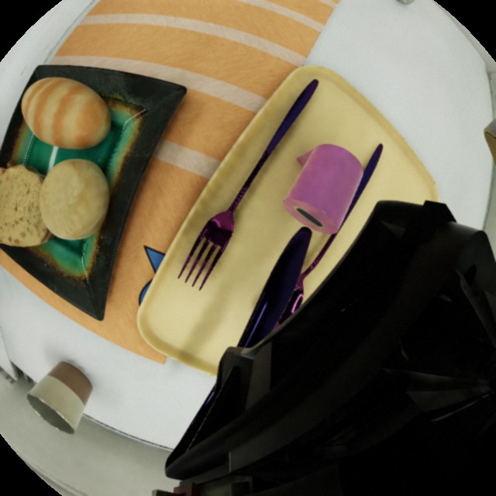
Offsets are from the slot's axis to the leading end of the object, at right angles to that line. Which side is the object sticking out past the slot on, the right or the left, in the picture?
right
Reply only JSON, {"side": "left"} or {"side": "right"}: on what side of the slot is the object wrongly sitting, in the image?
{"side": "right"}
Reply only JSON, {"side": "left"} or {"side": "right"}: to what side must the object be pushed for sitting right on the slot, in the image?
{"side": "left"}
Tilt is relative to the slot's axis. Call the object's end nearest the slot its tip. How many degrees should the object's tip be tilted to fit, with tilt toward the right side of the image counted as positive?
4.5°
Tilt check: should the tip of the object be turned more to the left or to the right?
right
